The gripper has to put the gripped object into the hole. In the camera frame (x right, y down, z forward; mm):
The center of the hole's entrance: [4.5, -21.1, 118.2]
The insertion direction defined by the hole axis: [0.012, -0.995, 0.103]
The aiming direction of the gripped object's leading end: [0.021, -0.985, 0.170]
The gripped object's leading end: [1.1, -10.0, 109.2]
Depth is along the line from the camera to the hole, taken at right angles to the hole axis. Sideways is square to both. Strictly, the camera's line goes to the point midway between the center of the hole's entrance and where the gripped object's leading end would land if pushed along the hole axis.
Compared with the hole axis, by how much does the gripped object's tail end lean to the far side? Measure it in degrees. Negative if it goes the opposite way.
-3.9
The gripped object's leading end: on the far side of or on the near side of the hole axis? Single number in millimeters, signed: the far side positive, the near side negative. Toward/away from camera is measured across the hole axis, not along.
-8
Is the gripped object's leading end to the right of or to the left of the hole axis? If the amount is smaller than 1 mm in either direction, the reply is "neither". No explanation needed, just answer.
Left
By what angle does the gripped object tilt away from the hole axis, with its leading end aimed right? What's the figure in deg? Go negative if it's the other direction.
0.4
